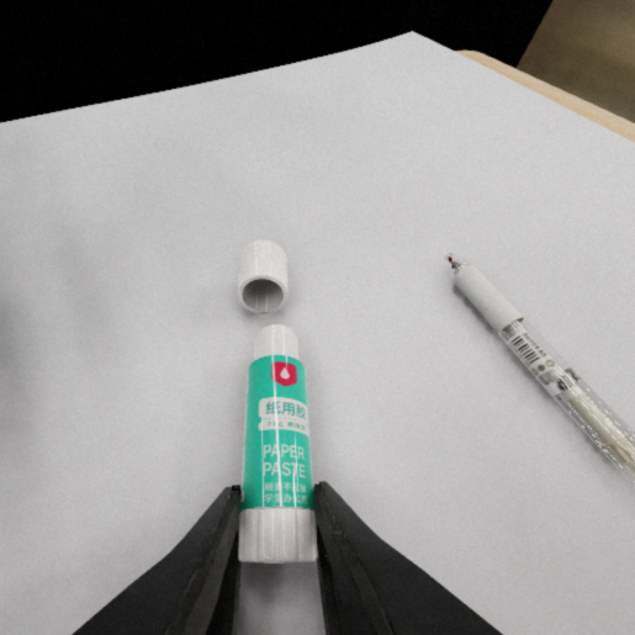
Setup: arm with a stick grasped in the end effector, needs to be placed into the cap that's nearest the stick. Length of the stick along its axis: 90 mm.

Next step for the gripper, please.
Tilt the stick's back end 3 deg away from the camera, pivoting on its leading end. Move the stick 6.5 mm left and 2.4 mm away from the camera. Then push it straight in.
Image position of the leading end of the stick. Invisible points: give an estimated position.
(276, 338)
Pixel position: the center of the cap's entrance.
(262, 296)
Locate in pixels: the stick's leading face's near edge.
(276, 324)
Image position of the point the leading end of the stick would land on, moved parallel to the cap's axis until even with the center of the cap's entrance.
(275, 292)
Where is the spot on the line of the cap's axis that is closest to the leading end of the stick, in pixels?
(262, 341)
